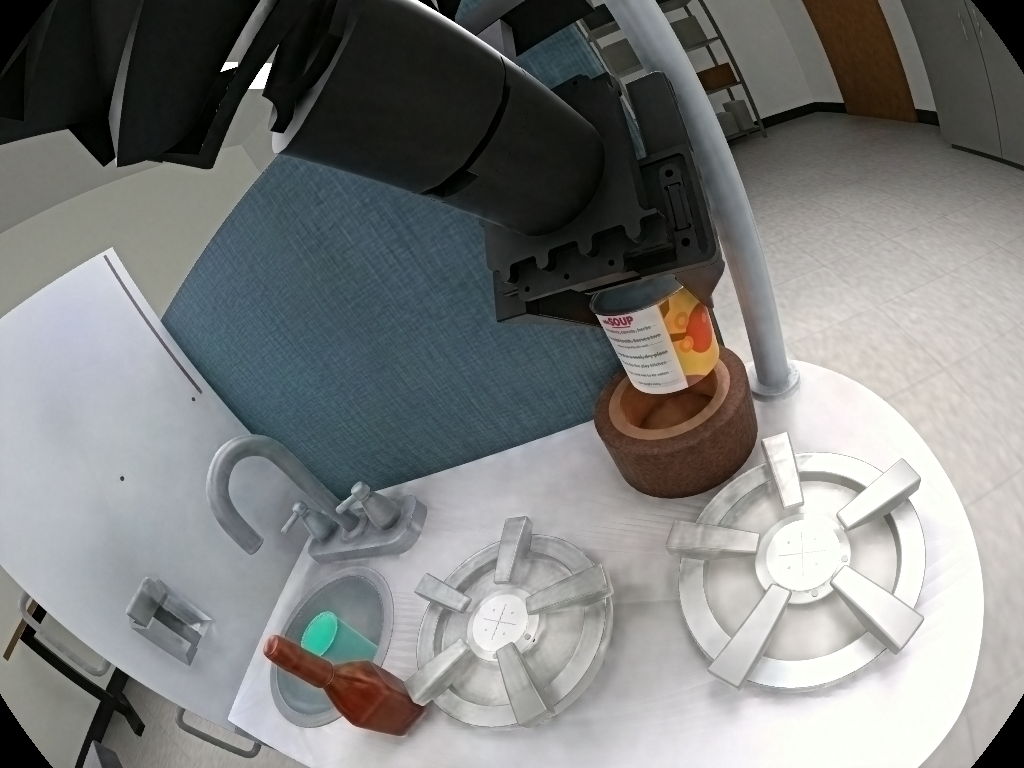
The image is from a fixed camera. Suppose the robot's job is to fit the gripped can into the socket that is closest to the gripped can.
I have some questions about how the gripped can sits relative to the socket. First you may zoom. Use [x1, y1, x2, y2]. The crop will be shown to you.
[580, 250, 790, 460]
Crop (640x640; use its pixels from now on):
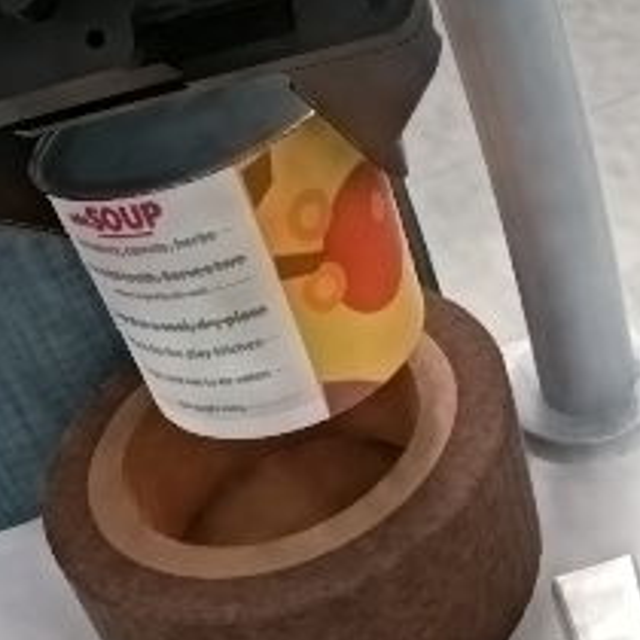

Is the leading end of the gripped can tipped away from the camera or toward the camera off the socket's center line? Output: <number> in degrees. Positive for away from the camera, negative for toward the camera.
-1

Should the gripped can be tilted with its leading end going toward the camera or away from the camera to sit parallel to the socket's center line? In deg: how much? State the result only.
1° away

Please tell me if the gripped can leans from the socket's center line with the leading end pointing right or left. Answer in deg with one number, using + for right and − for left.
0

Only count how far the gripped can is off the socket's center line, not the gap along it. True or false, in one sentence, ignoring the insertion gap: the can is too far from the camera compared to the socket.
True, it is too far from the camera.

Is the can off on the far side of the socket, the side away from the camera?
Yes
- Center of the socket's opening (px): [267, 429]
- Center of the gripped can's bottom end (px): [286, 340]
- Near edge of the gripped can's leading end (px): [320, 421]
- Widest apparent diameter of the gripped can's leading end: 286 px
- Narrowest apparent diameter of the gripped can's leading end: 160 px
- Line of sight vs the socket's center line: 52°
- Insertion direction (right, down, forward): [0.50, 0.74, 0.45]
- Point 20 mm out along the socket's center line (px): [236, 354]
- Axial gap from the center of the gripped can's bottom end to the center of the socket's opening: 15.6 mm
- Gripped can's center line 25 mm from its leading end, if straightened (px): [246, 239]
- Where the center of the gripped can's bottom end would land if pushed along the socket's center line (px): [308, 398]
